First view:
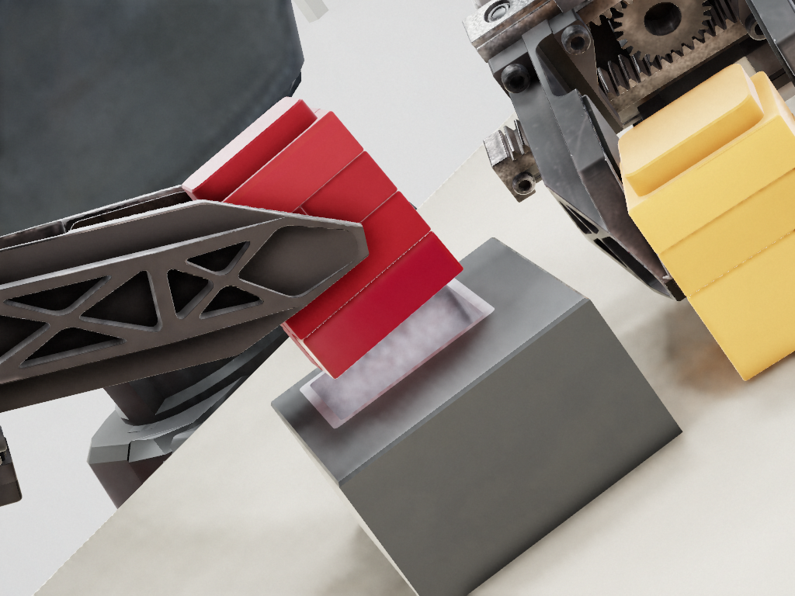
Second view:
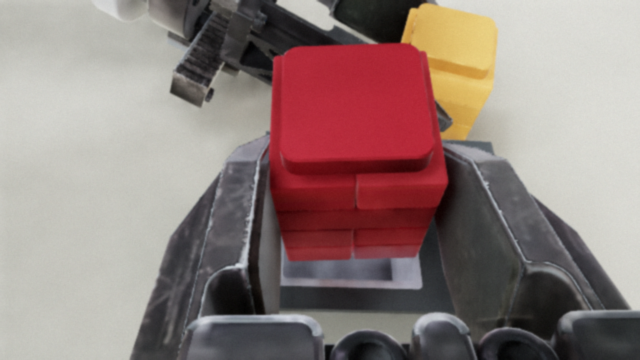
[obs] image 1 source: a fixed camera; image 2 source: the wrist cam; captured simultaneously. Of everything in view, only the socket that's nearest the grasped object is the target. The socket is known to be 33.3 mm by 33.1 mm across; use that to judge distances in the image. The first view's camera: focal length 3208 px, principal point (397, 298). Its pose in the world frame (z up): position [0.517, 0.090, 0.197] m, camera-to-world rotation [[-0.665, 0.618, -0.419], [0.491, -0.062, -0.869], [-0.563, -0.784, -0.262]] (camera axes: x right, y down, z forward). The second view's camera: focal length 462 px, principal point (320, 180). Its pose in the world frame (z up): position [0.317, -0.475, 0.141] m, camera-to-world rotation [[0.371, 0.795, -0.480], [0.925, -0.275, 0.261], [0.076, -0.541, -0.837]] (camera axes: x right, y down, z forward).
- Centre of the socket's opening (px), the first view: (394, 350)
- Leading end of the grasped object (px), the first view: (386, 317)
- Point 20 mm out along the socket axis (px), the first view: (334, 267)
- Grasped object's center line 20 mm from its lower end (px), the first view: (319, 237)
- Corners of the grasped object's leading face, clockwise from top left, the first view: (312, 363), (436, 258), (465, 269), (335, 380)
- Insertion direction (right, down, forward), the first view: [0.56, 0.78, 0.26]
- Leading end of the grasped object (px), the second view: (349, 202)
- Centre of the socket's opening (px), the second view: (347, 221)
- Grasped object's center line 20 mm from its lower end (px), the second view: (351, 163)
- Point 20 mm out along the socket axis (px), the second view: (357, 181)
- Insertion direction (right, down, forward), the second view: [-0.08, 0.54, 0.84]
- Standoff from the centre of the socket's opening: 6.0 mm
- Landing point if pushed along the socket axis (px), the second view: (346, 213)
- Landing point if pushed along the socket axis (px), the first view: (404, 342)

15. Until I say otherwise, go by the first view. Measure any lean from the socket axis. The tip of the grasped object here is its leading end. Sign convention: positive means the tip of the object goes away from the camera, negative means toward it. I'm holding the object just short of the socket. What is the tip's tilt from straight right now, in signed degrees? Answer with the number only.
-6.1

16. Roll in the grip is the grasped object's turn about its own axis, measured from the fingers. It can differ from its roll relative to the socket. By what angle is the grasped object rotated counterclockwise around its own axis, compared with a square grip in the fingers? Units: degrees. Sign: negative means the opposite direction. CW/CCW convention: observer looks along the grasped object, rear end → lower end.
0.6

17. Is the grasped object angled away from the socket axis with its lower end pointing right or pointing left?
Right

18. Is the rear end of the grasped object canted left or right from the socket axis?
Left

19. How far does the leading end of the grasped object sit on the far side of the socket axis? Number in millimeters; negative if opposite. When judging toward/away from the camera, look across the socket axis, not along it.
0.2

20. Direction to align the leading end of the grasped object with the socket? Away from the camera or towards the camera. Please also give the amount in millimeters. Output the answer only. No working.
0.2 mm towards

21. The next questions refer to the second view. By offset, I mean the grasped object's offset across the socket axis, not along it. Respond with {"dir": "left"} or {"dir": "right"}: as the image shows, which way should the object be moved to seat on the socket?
{"dir": "right"}

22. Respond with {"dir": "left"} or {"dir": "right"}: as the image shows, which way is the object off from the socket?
{"dir": "left"}
